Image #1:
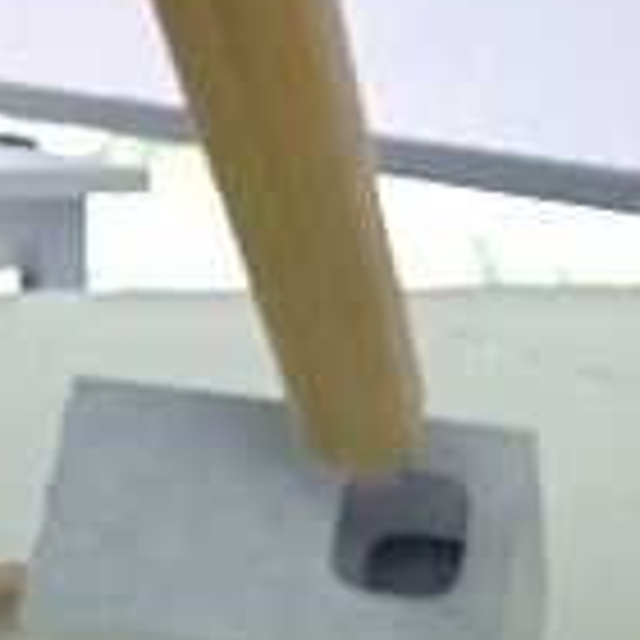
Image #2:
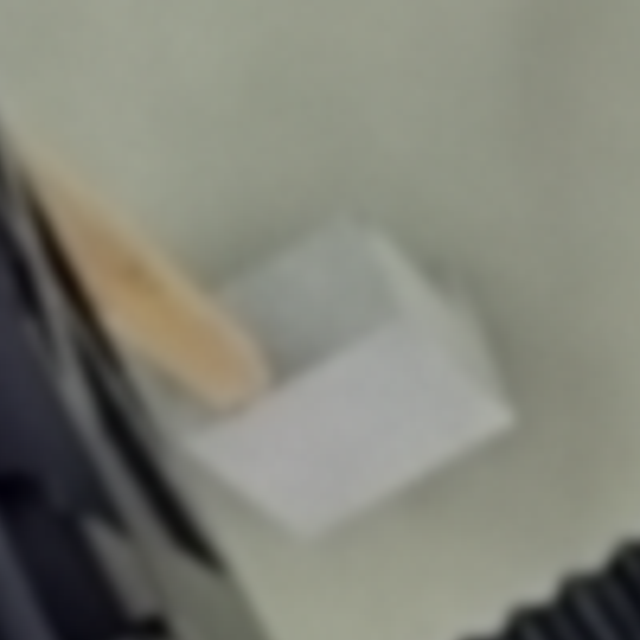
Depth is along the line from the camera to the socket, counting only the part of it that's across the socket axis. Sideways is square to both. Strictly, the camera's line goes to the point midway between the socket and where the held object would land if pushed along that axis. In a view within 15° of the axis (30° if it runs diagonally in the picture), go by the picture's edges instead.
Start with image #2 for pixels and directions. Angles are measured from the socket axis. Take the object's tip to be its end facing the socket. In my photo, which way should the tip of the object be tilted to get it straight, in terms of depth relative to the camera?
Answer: Toward the camera
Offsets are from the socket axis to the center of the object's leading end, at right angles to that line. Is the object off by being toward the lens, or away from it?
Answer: Toward the lens, 6 mm.
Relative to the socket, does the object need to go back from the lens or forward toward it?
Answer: Back from the lens, 6 mm.
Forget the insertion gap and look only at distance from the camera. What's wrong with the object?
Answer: Too close to the camera.
